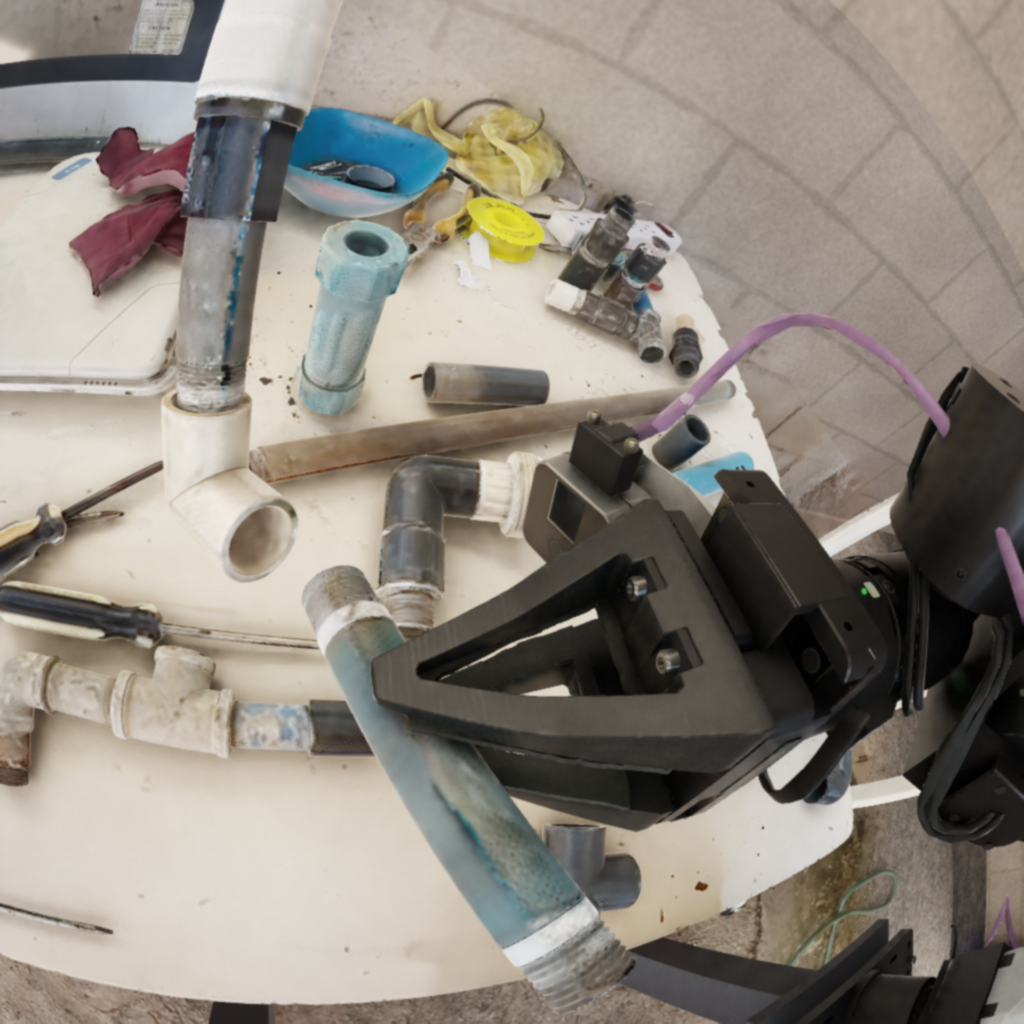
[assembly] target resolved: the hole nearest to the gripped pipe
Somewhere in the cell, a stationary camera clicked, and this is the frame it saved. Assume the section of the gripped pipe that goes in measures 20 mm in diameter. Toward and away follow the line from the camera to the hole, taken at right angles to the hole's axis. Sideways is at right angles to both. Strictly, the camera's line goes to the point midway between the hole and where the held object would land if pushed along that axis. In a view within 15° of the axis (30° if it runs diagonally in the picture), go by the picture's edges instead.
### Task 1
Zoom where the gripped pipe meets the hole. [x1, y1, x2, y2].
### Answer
[100, 390, 600, 890]
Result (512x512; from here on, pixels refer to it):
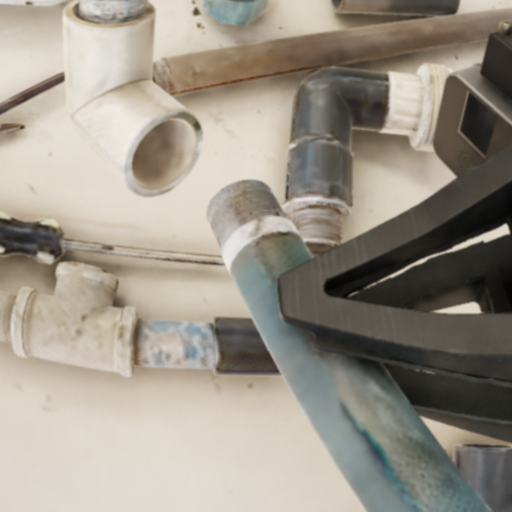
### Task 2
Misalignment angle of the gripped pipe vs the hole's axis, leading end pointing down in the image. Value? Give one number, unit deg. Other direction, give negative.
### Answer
-19
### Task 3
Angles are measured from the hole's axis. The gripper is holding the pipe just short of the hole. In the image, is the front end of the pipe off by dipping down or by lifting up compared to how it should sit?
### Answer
up
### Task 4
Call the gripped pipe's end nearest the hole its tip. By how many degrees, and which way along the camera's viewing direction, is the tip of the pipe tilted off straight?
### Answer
9° away from the camera
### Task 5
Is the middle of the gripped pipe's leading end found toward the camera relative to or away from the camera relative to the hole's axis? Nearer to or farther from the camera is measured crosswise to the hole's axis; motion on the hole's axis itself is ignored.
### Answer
away
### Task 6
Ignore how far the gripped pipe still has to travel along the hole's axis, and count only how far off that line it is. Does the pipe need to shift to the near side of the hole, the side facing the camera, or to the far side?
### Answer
near
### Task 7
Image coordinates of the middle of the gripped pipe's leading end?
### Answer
x=239, y=205
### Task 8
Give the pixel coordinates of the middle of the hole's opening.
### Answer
x=165, y=155
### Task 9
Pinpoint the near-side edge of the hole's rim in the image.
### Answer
x=144, y=137
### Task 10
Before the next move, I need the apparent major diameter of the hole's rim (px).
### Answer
77 px
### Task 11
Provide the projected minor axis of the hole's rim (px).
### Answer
51 px
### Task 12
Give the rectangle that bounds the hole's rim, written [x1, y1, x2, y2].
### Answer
[133, 120, 195, 188]
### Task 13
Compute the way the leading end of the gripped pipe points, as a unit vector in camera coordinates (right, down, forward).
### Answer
[-0.56, -0.61, 0.56]
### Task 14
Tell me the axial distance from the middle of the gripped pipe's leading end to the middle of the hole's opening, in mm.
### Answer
17.7 mm
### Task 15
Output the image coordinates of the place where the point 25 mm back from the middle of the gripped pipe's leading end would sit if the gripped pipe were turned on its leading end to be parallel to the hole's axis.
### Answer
x=304, y=256
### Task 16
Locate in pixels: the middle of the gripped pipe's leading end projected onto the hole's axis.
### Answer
x=204, y=190
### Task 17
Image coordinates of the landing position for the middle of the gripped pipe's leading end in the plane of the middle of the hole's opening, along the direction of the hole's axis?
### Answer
x=200, y=173
